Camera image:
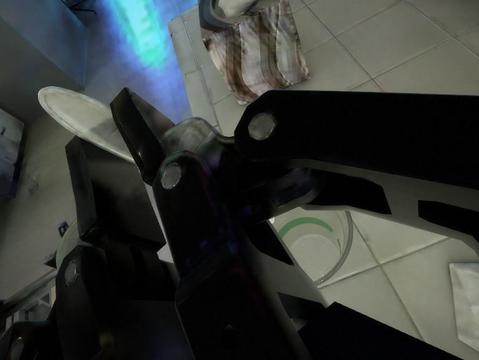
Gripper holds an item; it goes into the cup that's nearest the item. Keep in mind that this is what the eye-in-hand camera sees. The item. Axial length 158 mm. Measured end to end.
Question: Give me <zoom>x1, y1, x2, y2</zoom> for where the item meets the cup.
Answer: <zoom>160, 110, 400, 350</zoom>
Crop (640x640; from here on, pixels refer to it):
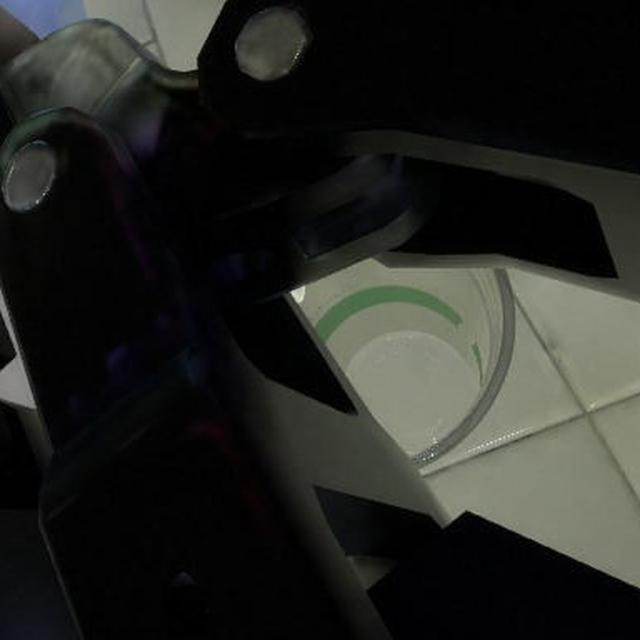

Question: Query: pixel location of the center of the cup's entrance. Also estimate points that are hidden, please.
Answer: (344, 313)

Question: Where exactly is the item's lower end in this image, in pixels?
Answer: (297, 303)

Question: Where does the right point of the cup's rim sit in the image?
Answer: (502, 293)

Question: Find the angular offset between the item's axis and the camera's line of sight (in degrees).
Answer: 23.6

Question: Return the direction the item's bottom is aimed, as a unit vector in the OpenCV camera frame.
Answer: [0.44, 0.33, 0.84]

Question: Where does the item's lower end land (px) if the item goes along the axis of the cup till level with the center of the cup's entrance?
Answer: (331, 341)

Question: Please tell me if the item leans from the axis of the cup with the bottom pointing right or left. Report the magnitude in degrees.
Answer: Hard to tell from this view: probably between 16.0° left and 12.0° right. I'd look again from closer, or from another side.

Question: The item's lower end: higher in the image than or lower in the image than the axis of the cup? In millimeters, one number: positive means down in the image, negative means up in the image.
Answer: 8

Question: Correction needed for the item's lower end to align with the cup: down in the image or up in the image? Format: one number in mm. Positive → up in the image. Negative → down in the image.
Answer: 8

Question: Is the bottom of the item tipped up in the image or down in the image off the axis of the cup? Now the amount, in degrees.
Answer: Can't tell exactly from this view: probably between 25.0° up and 4.0° down. A closer look or another angle would help.

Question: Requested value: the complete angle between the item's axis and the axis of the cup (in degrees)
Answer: 8.0
